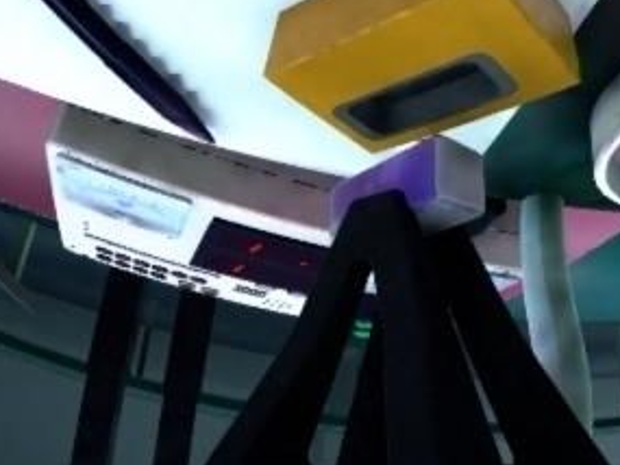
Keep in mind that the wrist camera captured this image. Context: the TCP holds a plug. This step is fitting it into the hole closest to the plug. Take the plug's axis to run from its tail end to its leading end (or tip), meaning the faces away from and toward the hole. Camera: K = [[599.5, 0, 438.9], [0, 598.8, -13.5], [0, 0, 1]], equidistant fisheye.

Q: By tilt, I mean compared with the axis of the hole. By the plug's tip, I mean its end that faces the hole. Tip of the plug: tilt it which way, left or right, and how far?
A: 2.8° to the right
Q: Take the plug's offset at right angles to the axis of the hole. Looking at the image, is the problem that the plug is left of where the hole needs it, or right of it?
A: It's left of it.
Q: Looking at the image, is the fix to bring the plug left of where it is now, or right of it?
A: The fix is to bring it right.
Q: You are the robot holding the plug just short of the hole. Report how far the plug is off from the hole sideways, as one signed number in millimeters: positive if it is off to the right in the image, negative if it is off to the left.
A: -3.7 mm
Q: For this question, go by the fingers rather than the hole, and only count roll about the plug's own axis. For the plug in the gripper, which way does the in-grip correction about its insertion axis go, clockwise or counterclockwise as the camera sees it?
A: clockwise
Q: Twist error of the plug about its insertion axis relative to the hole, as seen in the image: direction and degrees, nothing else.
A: counterclockwise 11.3°
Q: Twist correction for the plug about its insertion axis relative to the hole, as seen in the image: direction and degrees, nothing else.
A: clockwise 11.3°
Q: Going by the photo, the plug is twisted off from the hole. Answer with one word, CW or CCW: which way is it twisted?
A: CCW
